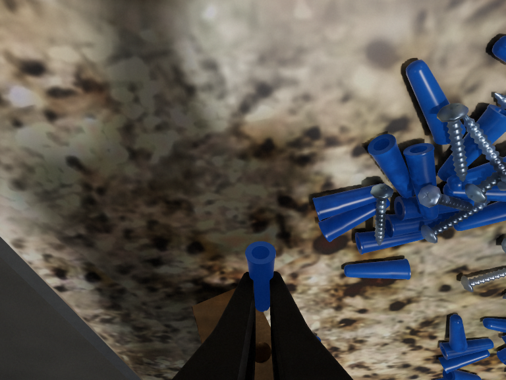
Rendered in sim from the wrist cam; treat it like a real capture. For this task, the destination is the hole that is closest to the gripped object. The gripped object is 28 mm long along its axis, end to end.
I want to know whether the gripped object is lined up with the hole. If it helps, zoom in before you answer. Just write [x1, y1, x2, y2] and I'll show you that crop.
[160, 210, 330, 380]
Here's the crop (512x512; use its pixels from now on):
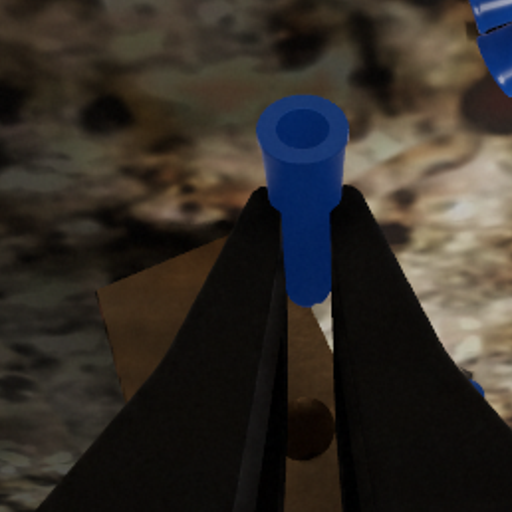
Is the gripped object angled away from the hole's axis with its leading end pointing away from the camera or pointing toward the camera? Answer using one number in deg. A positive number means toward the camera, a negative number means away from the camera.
0
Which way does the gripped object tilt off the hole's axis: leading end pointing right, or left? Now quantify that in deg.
5 degrees left
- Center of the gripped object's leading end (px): (308, 291)
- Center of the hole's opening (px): (303, 428)
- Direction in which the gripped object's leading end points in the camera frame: [0.04, 0.80, 0.59]
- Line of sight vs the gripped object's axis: 34 degrees
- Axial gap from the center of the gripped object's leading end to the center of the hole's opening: 32.7 mm
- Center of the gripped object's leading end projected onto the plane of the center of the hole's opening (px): (334, 424)
